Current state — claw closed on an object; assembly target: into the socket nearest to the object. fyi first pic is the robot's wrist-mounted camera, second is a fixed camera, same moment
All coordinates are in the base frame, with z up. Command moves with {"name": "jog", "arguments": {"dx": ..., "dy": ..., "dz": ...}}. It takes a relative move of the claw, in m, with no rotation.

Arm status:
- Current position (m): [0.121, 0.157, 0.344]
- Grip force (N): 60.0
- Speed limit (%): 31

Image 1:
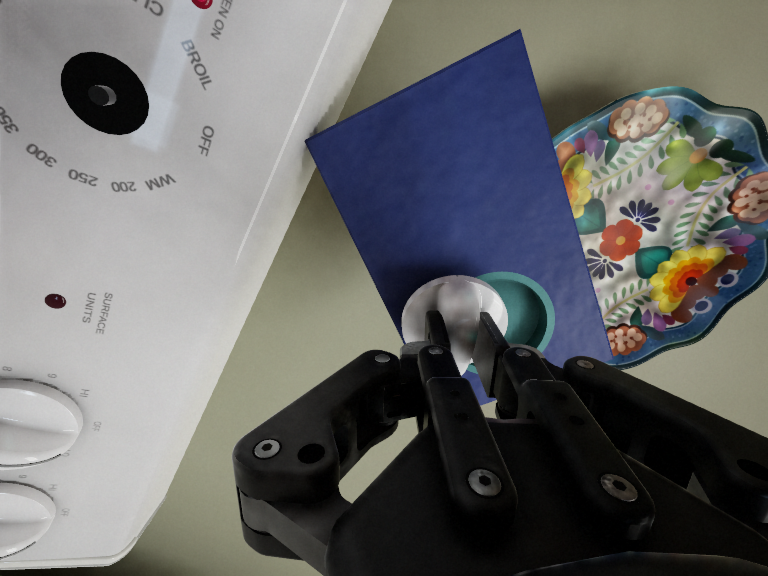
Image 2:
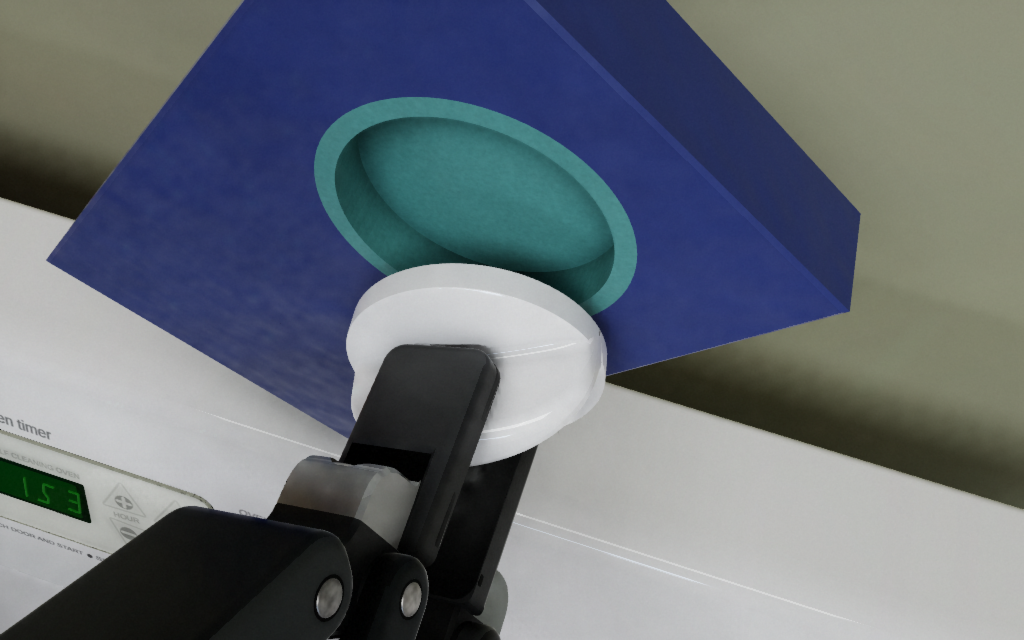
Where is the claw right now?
[0.121, 0.157, 0.344]
